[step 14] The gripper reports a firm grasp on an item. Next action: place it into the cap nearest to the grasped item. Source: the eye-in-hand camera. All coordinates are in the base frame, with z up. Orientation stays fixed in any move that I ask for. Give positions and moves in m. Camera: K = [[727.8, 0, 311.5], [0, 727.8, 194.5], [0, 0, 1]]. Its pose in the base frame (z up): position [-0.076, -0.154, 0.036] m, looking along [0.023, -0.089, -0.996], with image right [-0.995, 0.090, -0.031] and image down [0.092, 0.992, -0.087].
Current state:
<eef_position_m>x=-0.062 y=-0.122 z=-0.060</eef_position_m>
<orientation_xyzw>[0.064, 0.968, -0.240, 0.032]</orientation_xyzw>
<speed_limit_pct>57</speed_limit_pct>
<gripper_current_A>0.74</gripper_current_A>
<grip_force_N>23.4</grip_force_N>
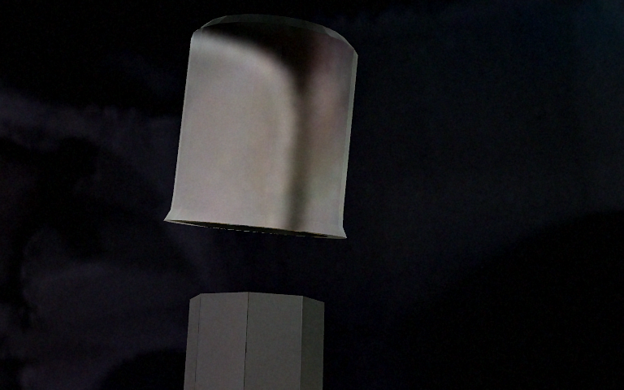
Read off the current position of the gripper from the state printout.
x=-0.062 y=-0.122 z=-0.060
